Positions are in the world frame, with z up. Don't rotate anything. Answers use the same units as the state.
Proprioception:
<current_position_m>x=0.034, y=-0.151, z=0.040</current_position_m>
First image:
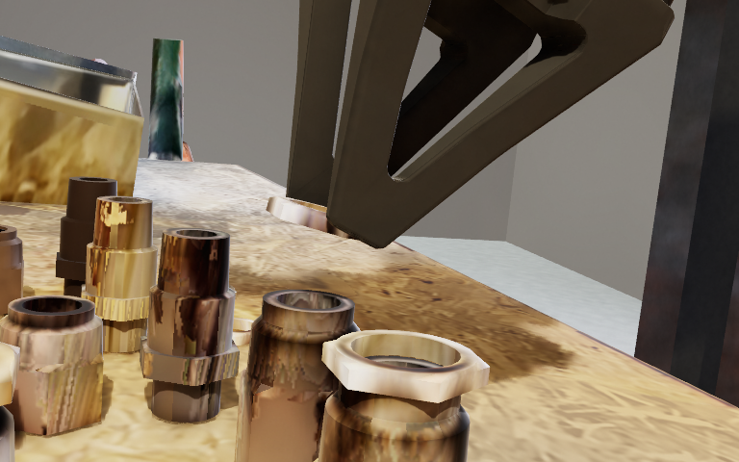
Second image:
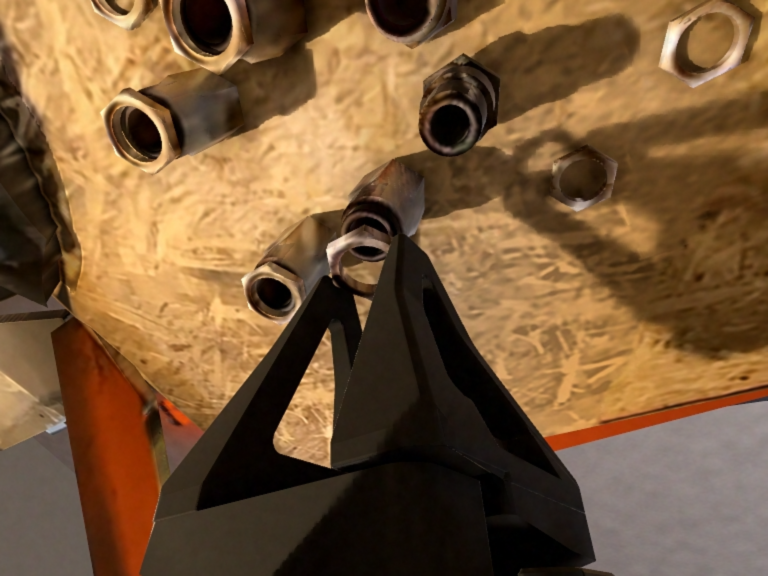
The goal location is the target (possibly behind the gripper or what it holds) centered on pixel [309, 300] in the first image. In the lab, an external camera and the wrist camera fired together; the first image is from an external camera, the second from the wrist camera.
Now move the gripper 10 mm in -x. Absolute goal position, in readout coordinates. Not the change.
x=0.024, y=-0.151, z=0.040
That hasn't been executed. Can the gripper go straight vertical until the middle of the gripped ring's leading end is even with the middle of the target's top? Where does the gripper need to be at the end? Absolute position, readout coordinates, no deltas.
x=0.034, y=-0.151, z=0.023
